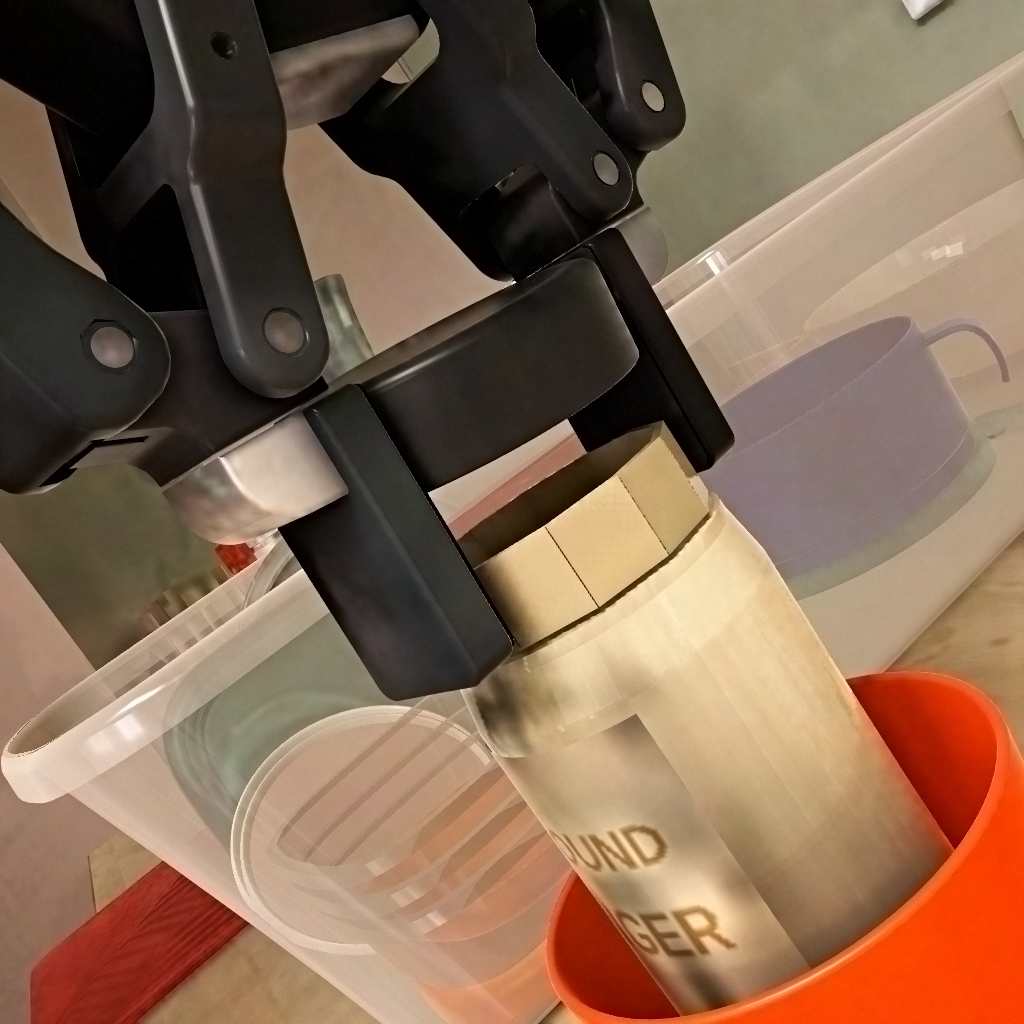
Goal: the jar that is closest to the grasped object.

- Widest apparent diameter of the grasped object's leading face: 355 px
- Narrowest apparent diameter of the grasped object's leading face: 51 px
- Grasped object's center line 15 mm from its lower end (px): [428, 338]
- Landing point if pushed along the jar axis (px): [529, 507]
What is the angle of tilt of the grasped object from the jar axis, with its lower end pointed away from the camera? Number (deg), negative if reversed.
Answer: 5
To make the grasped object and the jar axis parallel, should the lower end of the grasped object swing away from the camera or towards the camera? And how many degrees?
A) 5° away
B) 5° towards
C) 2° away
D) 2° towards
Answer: B
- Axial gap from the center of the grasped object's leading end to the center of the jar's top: 12.0 mm
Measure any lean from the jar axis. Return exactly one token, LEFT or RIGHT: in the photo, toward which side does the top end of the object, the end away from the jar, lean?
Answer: RIGHT
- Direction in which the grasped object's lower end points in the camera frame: [0.47, 0.86, 0.21]
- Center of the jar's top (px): [531, 506]
